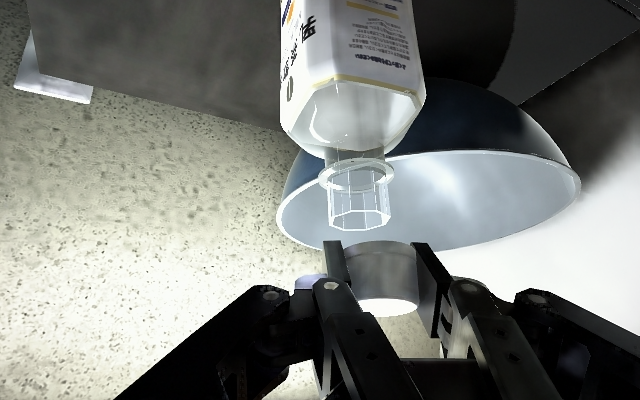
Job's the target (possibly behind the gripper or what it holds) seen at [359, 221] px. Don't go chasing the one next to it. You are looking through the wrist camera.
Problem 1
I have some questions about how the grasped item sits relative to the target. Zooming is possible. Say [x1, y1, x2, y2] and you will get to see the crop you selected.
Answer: [320, 190, 460, 330]
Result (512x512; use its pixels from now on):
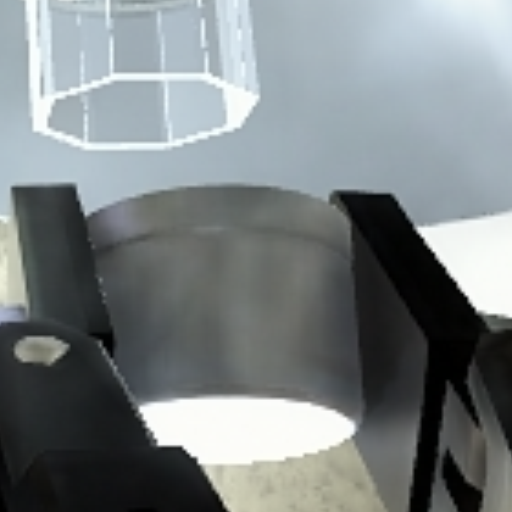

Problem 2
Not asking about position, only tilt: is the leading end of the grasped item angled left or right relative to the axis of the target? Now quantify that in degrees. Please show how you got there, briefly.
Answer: Leading end at (206, 238)
20 mm back along its center line: (219, 417)
If it were straight, that would be at (222, 422)
The difference has a component of 3.4 px left
At about 9.54 px/mm, that's 3.4 / 9.54 = 0.4 mm
Its back end leans asin(0.4 / 20) = 1° that way, so its leading end points right
Answer: right, 1°

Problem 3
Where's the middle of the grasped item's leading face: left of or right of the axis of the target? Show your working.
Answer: Leading end at (206, 238), target at (142, 114)
Gap along the axis ≈ 14.5 mm
Pushed straight on, it lands at (195, 116)
Its miss has a component of 52.3 px right
Scale that way ≈ 8.75 px/mm
Offset = 52.3 / 8.75 = 6.0 mm
Answer: right

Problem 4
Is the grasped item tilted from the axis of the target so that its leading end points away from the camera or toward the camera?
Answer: away
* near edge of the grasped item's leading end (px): (204, 182)
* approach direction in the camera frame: [-0.03, -0.92, 0.38]
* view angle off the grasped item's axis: 69°
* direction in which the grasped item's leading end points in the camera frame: [0.00, -0.87, 0.49]
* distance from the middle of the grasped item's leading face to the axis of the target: 6.3 mm
